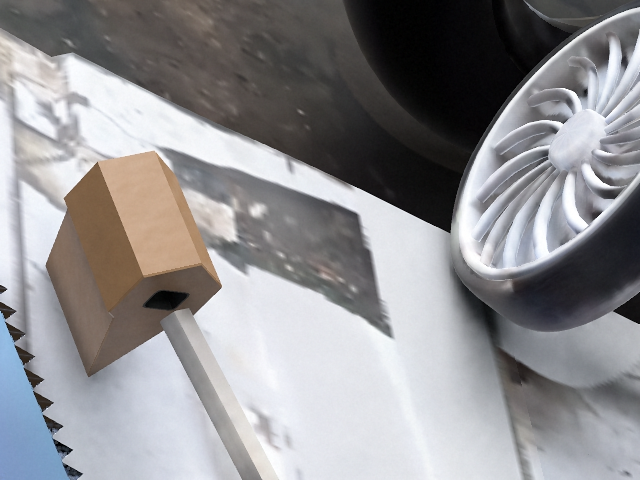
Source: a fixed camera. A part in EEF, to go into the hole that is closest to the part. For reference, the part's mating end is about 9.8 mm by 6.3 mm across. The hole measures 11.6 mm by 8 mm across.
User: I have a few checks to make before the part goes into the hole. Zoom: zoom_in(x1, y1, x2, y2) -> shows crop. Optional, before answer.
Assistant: zoom_in(90, 250, 240, 400)
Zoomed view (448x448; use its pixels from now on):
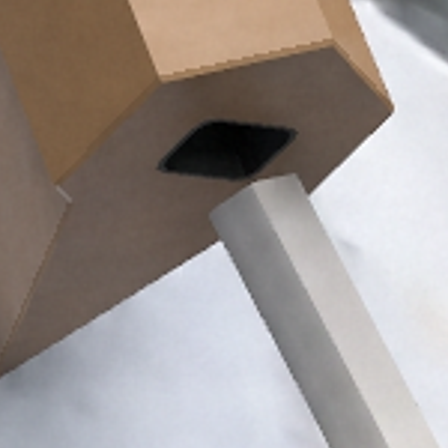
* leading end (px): (249, 190)
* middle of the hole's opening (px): (227, 150)
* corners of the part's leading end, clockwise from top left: (198, 207), (246, 173), (300, 172), (252, 206)
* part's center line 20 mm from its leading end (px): (346, 372)
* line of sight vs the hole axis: 61.0°
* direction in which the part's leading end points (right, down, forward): [-0.47, -0.84, 0.26]
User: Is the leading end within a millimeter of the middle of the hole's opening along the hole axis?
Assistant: no
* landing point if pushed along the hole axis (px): (236, 155)
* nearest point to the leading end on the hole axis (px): (241, 184)
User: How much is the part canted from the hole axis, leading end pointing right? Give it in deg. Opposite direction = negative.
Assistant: -5.5
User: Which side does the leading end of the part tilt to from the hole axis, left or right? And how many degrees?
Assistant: left, 5.5°
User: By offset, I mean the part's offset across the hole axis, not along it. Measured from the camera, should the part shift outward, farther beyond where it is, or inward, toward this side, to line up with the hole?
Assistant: Inward
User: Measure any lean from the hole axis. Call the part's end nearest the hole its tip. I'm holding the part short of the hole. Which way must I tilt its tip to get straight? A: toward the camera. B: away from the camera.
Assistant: B
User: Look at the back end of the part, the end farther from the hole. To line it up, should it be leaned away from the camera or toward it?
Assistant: Toward it
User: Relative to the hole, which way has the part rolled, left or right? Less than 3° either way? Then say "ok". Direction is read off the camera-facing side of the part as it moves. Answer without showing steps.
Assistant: right
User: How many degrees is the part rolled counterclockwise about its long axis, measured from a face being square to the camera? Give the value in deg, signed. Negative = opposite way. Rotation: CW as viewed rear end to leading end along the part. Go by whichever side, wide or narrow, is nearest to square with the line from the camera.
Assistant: +27.7
